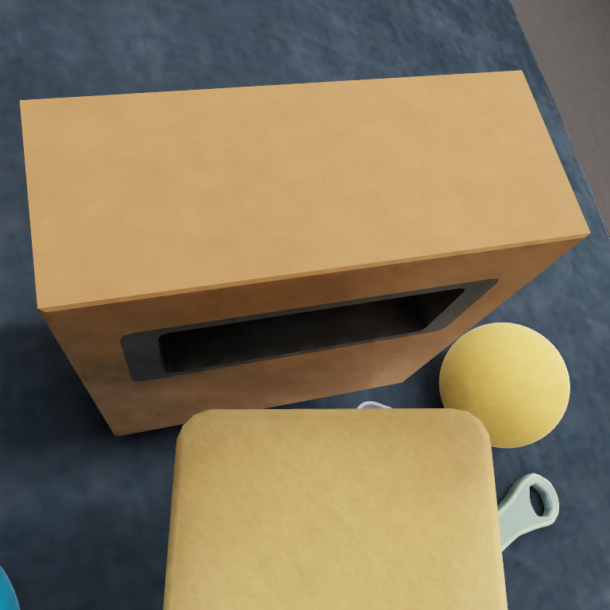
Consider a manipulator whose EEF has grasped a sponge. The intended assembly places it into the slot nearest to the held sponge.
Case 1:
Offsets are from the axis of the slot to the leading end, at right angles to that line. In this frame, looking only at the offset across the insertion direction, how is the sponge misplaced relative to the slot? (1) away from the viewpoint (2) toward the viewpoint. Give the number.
1
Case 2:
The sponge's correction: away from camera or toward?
Toward the camera.
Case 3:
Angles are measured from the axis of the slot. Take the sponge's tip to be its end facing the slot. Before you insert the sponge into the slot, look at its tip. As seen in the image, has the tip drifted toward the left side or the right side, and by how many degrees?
The right side, 12.9 degrees
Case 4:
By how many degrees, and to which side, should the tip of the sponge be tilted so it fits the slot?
12.9° to the left
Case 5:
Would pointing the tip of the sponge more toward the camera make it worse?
No
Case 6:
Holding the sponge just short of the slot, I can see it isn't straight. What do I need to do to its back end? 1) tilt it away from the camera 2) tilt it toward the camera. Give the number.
1
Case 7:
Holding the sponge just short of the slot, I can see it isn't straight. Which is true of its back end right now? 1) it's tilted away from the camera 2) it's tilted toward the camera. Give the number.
2
